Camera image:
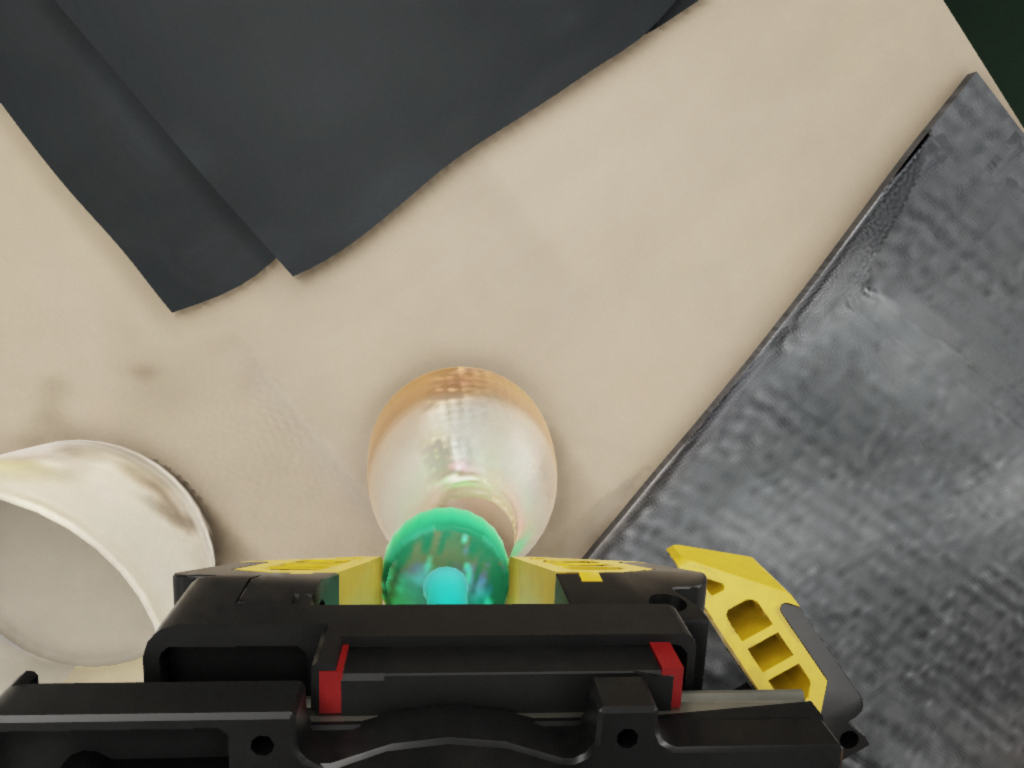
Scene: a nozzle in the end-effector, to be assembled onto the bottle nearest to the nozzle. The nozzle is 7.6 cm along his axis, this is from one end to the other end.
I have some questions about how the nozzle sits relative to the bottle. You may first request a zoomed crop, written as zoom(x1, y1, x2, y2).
zoom(300, 420, 550, 670)
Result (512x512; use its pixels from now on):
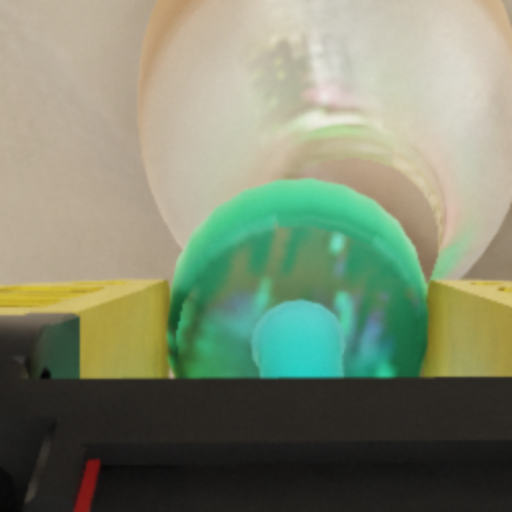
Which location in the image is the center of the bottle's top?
x=349, y=244
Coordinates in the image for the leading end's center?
x=298, y=297
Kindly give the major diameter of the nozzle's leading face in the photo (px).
256
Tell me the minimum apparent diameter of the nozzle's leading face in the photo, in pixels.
236
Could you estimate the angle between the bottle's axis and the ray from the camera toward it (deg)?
23
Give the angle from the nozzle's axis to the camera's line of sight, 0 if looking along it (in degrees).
24
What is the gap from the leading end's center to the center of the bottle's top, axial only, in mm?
11
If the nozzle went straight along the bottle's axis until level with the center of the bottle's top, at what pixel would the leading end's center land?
x=296, y=262
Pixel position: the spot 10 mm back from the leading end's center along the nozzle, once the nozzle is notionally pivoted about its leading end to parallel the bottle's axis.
x=300, y=332
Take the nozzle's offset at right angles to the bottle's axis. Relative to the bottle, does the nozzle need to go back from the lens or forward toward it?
Forward toward the lens, 2 mm.
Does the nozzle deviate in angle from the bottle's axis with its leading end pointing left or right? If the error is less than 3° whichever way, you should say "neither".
neither
